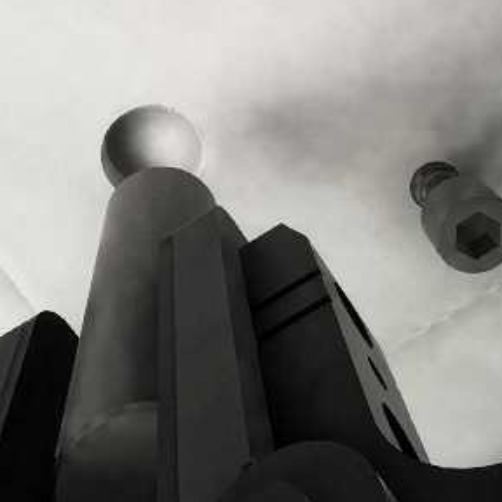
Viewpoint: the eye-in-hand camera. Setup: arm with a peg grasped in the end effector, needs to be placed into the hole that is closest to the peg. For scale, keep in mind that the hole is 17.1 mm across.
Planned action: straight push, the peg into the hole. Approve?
No. Shift the peg 1.8 mm left and 1.6 mm towards the camera. Then slide it straight in.

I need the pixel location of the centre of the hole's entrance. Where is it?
[153, 154]

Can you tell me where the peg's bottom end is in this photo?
[162, 217]

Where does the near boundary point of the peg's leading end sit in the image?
[164, 165]

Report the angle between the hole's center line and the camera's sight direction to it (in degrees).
21 degrees

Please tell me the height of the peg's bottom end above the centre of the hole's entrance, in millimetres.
20.5 mm

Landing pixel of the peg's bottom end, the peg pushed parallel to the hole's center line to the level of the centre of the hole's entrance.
[163, 164]
